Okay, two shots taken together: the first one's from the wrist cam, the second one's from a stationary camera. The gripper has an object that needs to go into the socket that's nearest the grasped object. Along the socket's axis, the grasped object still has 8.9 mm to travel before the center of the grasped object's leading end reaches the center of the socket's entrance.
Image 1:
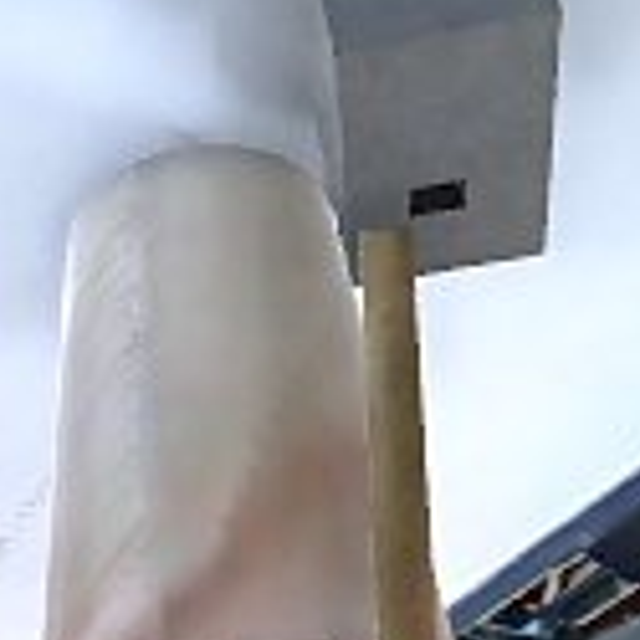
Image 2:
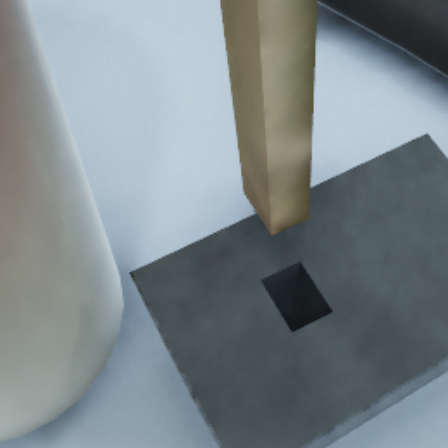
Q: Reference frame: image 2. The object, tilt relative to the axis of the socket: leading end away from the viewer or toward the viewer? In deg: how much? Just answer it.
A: 7 deg toward
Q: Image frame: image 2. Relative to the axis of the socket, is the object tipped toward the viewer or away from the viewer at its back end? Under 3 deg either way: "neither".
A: away
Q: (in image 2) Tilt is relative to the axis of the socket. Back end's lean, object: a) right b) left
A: b
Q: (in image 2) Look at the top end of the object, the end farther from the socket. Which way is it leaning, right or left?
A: Left
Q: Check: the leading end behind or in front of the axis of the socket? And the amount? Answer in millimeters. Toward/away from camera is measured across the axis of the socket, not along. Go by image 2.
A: 10 mm behind
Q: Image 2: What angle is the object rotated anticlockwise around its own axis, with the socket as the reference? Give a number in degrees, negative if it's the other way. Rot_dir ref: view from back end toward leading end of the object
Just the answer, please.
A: -1
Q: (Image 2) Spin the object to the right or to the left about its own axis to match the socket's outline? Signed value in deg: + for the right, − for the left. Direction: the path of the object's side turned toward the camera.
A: 1
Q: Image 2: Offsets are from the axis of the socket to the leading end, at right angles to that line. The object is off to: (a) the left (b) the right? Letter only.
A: a
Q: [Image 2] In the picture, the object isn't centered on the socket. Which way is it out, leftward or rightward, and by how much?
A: Leftward, 5 mm
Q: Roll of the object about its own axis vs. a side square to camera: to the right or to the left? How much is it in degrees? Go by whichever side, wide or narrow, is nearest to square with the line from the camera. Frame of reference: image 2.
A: 27 deg right
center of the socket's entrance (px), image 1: [438, 198]
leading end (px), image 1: [385, 240]
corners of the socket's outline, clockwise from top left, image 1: [409, 189], [466, 179], [466, 207], [410, 217]
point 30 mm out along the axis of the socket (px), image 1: [475, 335]
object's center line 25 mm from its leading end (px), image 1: [392, 360]
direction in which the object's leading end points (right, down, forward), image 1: [0.00, -0.84, 0.55]
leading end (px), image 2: [276, 206]
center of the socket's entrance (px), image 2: [296, 296]
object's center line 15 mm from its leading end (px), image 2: [272, 130]
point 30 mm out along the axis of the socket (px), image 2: [318, 189]
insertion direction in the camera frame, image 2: [-0.08, 0.41, 0.91]
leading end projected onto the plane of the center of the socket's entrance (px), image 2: [273, 235]
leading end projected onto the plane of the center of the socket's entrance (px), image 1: [375, 200]
